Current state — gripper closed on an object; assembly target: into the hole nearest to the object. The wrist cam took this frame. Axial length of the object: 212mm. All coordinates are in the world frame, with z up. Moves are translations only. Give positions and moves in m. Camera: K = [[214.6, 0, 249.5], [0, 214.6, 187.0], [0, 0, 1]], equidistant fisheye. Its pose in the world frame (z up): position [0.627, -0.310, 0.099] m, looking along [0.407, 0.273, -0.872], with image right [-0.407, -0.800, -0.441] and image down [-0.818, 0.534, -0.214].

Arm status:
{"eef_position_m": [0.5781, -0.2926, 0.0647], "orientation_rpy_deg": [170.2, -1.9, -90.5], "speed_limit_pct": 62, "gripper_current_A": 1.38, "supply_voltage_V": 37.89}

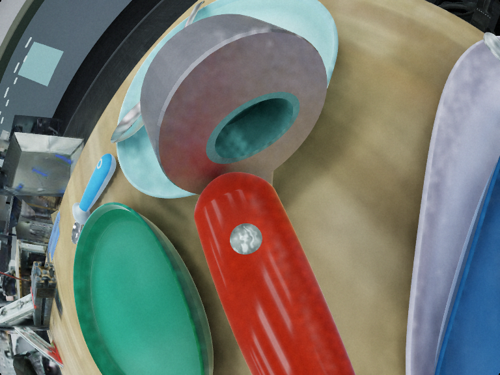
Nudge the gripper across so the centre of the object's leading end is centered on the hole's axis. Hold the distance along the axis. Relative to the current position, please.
[0.0019, -0.0122, 0.0036]

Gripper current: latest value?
1.38 A
